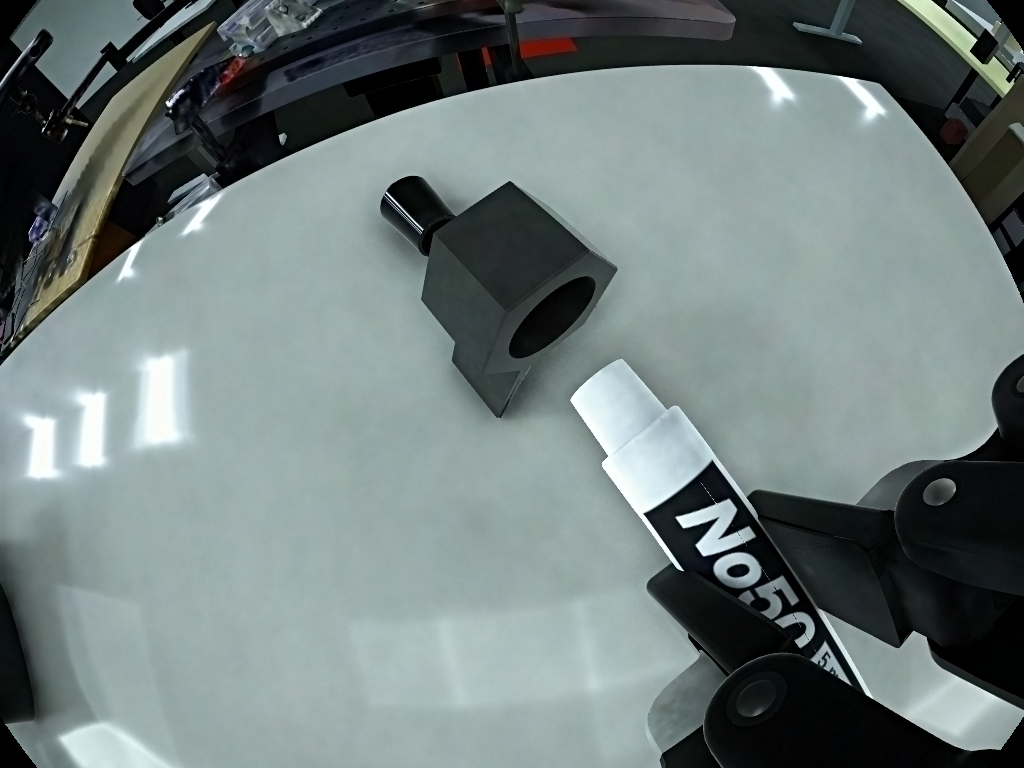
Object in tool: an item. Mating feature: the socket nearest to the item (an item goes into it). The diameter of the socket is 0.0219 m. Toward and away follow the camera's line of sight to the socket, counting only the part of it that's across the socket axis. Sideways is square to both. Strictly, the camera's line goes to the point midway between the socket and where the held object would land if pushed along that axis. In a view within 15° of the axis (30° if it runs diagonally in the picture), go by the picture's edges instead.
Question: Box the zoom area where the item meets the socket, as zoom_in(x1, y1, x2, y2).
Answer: zoom_in(330, 120, 860, 650)
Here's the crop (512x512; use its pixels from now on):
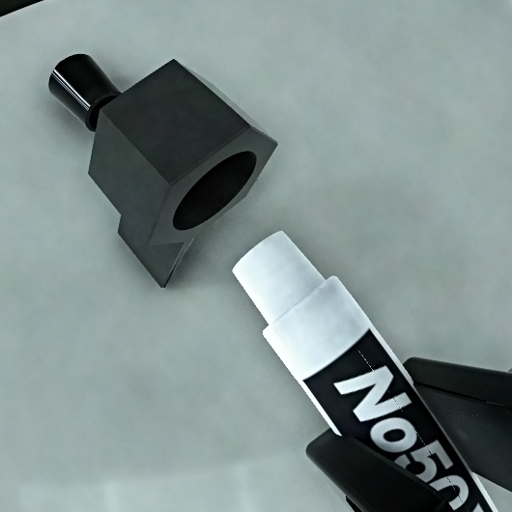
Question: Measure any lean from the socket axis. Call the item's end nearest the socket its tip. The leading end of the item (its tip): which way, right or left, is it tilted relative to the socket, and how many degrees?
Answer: Right, 3°
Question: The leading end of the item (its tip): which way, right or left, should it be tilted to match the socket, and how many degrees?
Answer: Left, 3°
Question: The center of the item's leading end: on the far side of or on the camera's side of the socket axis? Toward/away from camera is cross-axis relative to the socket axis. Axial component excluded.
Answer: Camera's side
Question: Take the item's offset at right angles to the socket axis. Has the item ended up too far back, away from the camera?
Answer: No
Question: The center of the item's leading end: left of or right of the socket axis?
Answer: Left
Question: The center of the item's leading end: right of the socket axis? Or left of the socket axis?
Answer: Left
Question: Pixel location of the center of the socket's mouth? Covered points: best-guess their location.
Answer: (216, 192)
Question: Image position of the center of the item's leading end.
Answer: (258, 252)
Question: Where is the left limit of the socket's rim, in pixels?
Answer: (176, 229)
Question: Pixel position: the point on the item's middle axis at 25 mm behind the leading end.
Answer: (340, 360)
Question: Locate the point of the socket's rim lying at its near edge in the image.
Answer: (202, 176)
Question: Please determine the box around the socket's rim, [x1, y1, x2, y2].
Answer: [173, 151, 256, 230]
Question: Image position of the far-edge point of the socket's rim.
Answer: (226, 204)
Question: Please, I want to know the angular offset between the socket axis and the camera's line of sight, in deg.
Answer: 70
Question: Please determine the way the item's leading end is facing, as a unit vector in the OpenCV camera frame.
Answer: [-0.56, -0.77, 0.30]
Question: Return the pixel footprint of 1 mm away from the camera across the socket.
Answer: 1.7
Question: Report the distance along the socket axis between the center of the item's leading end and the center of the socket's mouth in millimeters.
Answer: 14.9 mm
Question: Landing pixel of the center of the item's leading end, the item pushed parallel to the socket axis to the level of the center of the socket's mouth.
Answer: (207, 195)
